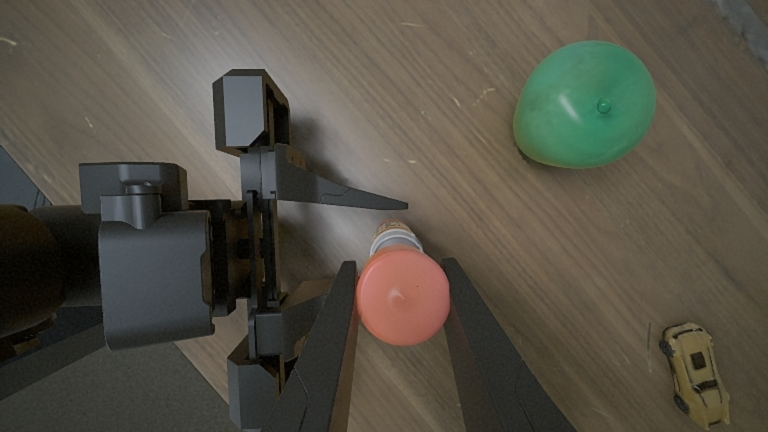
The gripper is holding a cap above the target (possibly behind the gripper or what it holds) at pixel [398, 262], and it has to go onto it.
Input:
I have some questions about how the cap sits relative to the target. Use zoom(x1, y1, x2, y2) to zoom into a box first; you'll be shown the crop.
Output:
zoom(340, 190, 470, 320)
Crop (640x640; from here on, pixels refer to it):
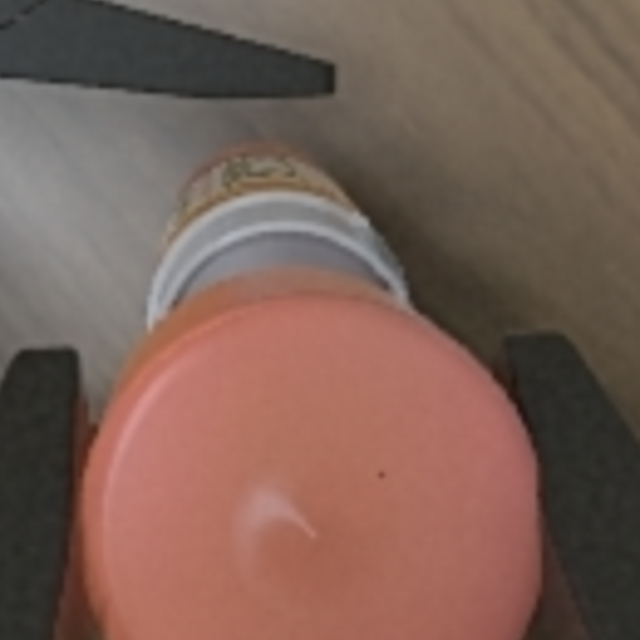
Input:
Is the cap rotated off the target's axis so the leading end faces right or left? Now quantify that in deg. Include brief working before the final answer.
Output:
Leading end at (291, 457)
20 mm back along its center line: (309, 515)
If it were straight, that would be at (306, 543)
The difference has a component of 2.2 px right
At about 16.85 px/mm, that's 2.2 / 16.85 = 0.1 mm
Its back end leans asin(0.1 / 20) = 0° that way
Answer: 0°
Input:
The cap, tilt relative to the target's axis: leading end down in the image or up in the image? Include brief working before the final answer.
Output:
Leading end at (291, 457)
20 mm back along its center line: (309, 515)
If it were straight, that would be at (306, 543)
The difference has a component of 27.6 px up in the image
At about 16.61 px/mm, that's 27.6 / 16.61 = 1.7 mm
Its back end leans asin(1.7 / 20) = 5° that way, so its leading end points down in the image
Answer: Down
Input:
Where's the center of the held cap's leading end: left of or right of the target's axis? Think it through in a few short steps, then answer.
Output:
Leading end at (291, 457), target at (285, 355)
Gap along the axis ≈ 30.1 mm
Pushed straight on, it lands at (277, 372)
Its miss has a component of 8.8 px left
Scale that way ≈ 11.07 px/mm
Offset = 8.8 / 11.07 = 0.8 mm
Answer: Left
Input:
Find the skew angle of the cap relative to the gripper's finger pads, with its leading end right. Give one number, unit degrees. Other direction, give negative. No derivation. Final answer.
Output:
1
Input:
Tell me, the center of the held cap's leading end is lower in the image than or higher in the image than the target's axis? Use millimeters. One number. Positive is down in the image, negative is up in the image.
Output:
1.5
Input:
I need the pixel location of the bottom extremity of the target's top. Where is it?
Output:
(285, 491)
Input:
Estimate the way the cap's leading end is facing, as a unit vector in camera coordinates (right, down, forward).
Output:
[0.00, 0.03, 1.00]
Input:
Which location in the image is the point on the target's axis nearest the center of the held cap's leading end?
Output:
(302, 436)
